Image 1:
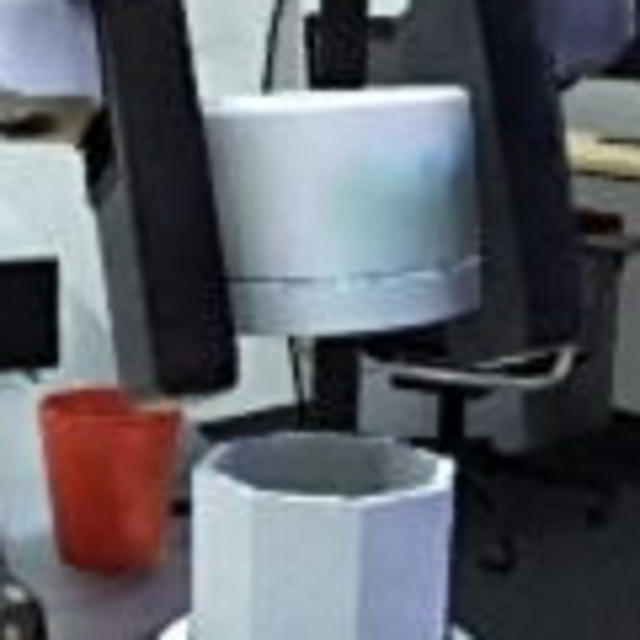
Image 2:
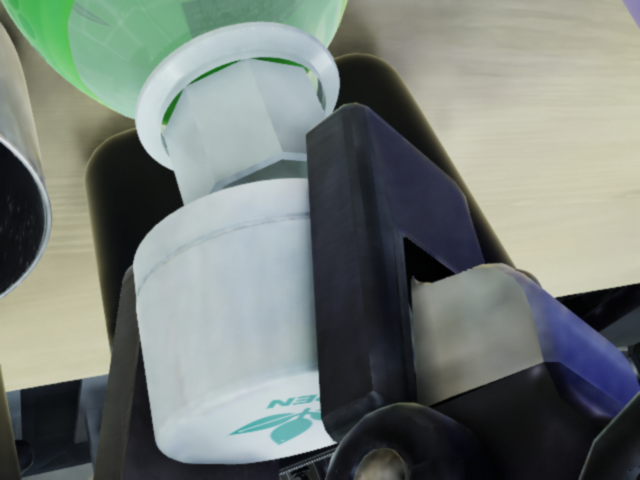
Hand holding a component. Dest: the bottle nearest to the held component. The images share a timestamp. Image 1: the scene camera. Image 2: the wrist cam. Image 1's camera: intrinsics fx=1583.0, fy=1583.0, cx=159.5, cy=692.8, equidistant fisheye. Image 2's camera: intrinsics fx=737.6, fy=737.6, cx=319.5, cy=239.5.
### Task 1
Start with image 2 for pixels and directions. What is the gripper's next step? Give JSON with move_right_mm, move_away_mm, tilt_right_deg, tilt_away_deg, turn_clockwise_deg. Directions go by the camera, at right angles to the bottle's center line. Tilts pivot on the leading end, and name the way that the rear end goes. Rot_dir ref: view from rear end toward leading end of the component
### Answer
{"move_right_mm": 4.0, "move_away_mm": 11.6, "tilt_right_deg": 5, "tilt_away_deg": -1, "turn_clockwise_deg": 0}
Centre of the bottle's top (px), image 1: (326, 465)
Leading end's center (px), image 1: (327, 309)
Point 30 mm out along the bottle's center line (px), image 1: (334, 136)
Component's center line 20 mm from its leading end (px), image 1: (312, 104)
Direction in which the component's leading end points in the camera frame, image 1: [0.09, 0.92, 0.38]
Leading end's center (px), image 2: (259, 251)
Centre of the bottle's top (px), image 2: (277, 208)
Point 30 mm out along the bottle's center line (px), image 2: (350, 406)
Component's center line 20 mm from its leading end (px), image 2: (296, 414)
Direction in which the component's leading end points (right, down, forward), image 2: [-0.23, -0.84, 0.48]
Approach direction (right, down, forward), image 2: [-0.32, -0.81, 0.49]
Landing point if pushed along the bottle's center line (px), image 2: (232, 171)
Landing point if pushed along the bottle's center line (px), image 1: (324, 431)
